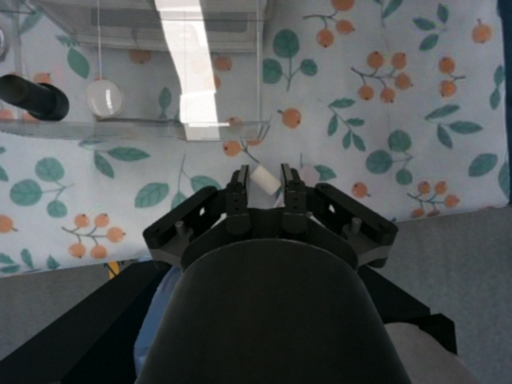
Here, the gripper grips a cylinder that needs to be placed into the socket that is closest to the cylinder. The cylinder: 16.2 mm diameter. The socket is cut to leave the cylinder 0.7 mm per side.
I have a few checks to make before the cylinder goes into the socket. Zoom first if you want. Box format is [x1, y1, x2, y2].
[230, 140, 330, 240]
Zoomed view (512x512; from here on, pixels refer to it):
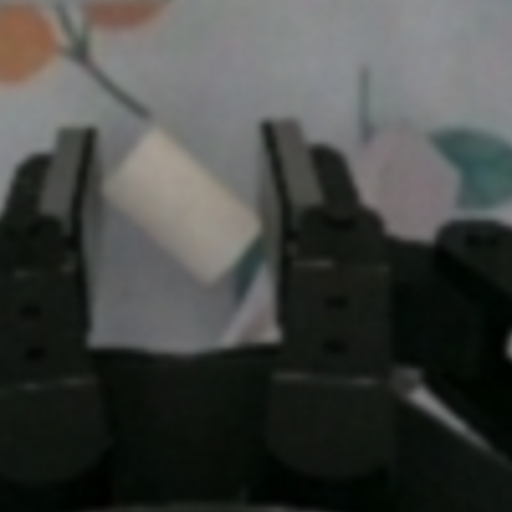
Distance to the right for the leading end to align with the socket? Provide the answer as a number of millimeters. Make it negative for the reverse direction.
-4.0
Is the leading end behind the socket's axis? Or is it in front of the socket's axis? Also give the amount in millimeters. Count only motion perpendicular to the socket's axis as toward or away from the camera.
Hard to tell from this view: probably between 8.0 mm in front and 11.0 mm behind. A closer look or another angle would help.
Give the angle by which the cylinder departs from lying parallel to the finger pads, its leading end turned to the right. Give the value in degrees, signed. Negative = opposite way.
46.4
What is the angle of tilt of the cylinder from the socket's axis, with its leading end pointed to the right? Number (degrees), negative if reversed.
3.4
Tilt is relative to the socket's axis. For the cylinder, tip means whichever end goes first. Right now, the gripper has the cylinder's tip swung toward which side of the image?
Right
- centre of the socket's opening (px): (267,316)
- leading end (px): (235,253)
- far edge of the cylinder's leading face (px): (229,249)
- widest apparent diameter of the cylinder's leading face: 87 px
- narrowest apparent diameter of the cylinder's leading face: 14 px
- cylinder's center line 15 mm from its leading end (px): (175,200)
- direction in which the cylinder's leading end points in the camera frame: [0.75, 0.66, 0.10]
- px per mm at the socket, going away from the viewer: 1.1
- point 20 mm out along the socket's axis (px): (190,239)
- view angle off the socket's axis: 78.2°
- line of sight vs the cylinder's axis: 80.5°
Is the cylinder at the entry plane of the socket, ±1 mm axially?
no
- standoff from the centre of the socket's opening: 11.6 mm
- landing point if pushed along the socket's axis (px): (278,297)
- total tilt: 3.6°
